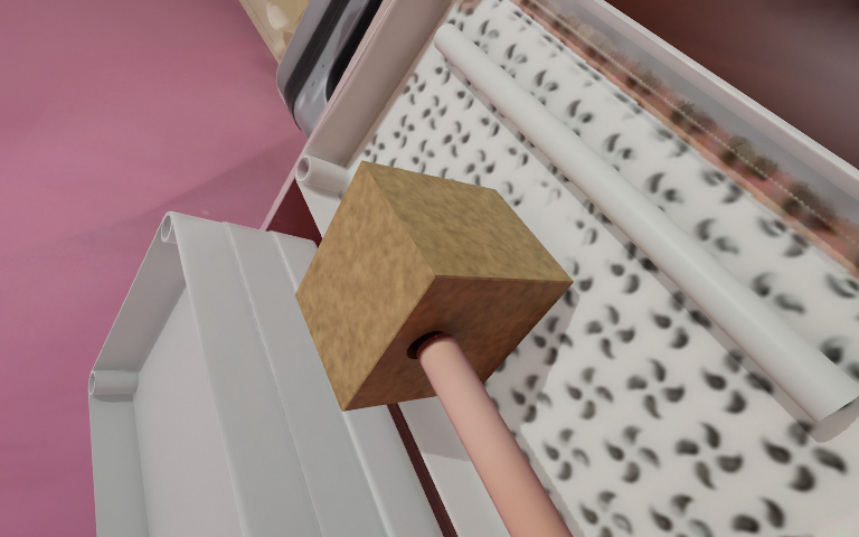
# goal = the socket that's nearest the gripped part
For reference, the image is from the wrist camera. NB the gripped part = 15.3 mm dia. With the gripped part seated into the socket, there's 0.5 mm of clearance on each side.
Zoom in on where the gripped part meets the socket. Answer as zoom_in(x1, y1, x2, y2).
zoom_in(360, 280, 530, 450)
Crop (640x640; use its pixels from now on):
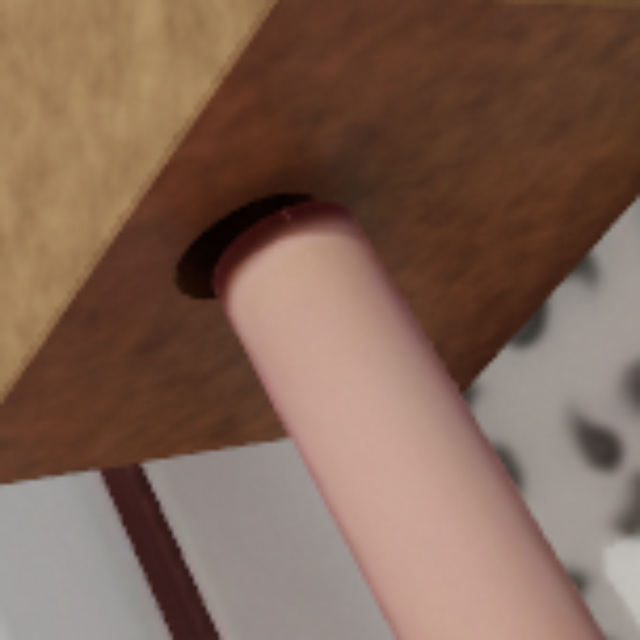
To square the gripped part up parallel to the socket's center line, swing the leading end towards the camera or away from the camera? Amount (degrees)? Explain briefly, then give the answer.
If it were straight, the gripped part would be seen about 64° from end-on
It's seen about 60° from end-on
Its rear end leans 64 - 60 = 4° towards the camera, so its leading end points away from the camera
So: 4 deg towards
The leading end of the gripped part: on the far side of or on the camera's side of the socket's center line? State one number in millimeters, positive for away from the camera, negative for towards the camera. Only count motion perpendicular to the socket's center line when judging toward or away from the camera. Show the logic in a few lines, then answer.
Leading end at (285, 254), socket at (250, 246)
Gap along the axis ≈ 2.6 mm
Pushed straight in, it lands at (273, 233)
Its miss has a component of 0.2 px towards the camera
Scale that way ≈ 4.68 px/mm
Offset = 0.2 / 4.68 = 0.0 mm
So: 0.0
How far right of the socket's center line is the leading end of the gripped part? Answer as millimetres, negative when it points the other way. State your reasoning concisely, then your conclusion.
Leading end at (285, 254), socket at (250, 246)
Gap along the axis ≈ 2.6 mm
Pushed straight in, it lands at (273, 233)
Its miss has a component of 26.1 px right
Scale that way ≈ 10.25 px/mm
Offset = 26.1 / 10.25 = 2.5 mm
So: 2.5
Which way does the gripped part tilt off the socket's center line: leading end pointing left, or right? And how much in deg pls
1 deg right
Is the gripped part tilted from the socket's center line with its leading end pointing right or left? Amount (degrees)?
1 deg right
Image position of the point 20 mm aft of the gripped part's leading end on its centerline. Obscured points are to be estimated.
(379, 422)
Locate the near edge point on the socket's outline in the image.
(230, 212)
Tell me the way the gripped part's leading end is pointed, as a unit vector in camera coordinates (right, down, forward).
[-0.42, -0.67, 0.62]
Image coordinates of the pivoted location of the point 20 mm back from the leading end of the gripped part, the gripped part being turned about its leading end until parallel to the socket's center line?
(383, 426)
